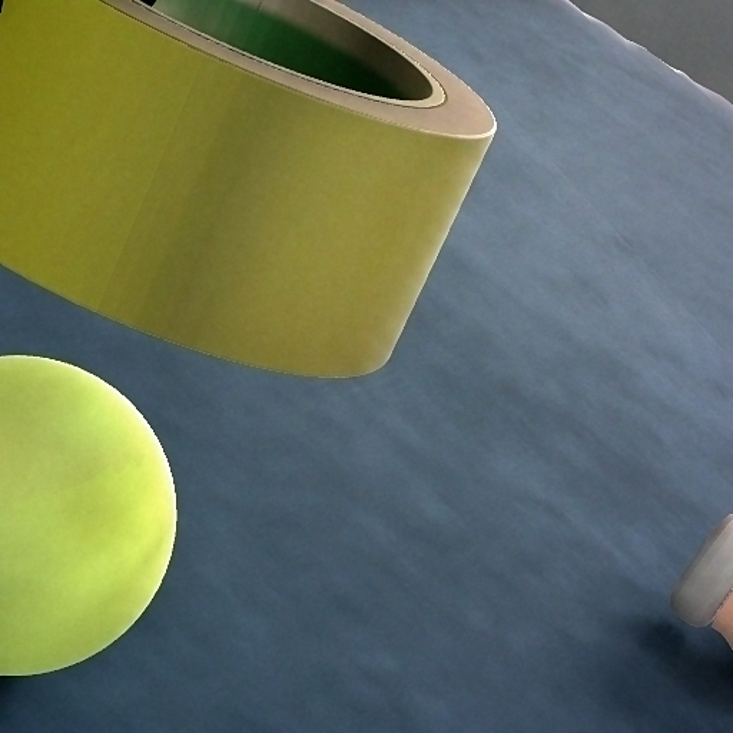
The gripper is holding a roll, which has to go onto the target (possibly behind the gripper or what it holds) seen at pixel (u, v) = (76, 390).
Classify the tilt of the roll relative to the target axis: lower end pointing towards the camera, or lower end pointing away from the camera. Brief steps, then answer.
Lower end at (145, 242)
30 mm back along its center line: (206, 101)
If it were straight, that would be at (209, 110)
The difference has a component of 8.2 px away from the camera
At about 1.93 px/mm, that's 8.2 / 1.93 = 4.2 mm
Its upper end leans asin(4.2 / 30) = 8° that way, so its lower end points towards the camera
=> Towards
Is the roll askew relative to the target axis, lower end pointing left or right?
Right
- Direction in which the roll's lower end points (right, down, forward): [-0.40, 0.87, 0.30]
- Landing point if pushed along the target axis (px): (75, 388)
